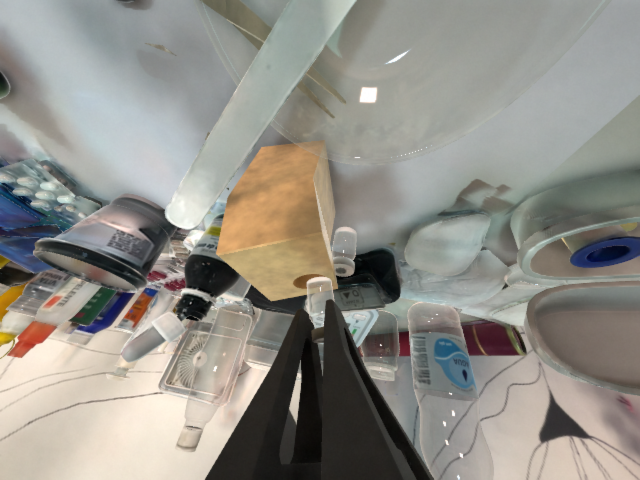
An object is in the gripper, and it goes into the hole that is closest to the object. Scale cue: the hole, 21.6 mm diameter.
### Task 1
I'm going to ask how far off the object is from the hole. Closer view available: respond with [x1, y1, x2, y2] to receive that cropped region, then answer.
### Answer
[270, 240, 370, 340]
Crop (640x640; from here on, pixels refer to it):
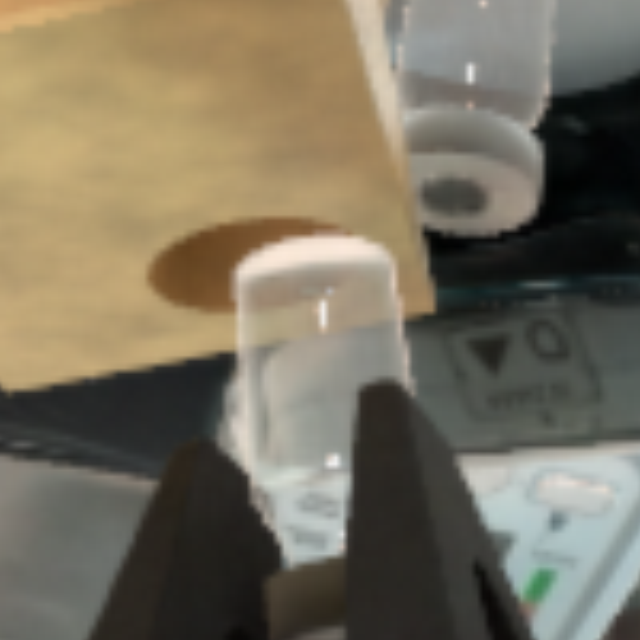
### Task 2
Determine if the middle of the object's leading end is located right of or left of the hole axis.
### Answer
Right
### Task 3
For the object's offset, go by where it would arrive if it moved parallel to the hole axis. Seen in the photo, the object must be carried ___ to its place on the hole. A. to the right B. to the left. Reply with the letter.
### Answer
B
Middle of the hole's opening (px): [256, 268]
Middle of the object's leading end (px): [313, 272]
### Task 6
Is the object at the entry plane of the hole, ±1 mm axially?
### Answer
Yes
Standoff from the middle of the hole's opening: 1 mm
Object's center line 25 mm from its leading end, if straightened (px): [347, 530]
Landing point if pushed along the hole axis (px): [313, 267]
